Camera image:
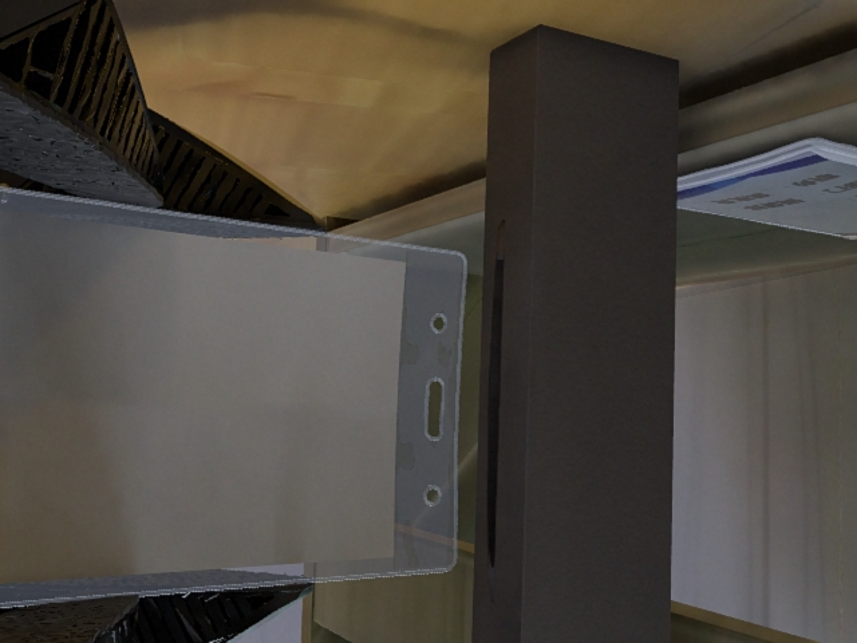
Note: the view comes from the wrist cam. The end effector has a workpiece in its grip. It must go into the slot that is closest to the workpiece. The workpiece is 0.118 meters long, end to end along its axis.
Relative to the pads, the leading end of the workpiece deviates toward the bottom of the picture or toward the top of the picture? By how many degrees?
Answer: 0 deg
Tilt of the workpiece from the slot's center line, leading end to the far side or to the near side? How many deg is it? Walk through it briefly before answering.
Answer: Leading end at (460, 409)
50 mm back along its center line: (266, 403)
If it were straight, that would be at (258, 403)
The difference has a component of 7.0 px to the near side
At about 1.59 px/mm, that's 7.0 / 1.59 = 4.4 mm
Its rear end leans asin(4.4 / 50) = 5° that way, so its leading end points to the far side
Answer: 5 deg to the far side
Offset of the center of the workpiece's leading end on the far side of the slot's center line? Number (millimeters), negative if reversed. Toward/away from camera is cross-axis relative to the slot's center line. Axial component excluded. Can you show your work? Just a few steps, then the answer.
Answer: Leading end at (460, 409), slot at (493, 407)
Gap along the axis ≈ 9.4 mm
Pushed straight in, it lands at (493, 410)
Its miss has a component of 0.3 px to the near side
Scale that way ≈ 2.24 px/mm
Offset = 0.3 / 2.24 = 0.1 mm
Answer: -0.1
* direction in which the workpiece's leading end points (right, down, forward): [0.83, 0.08, 0.55]
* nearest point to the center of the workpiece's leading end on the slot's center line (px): (460, 406)
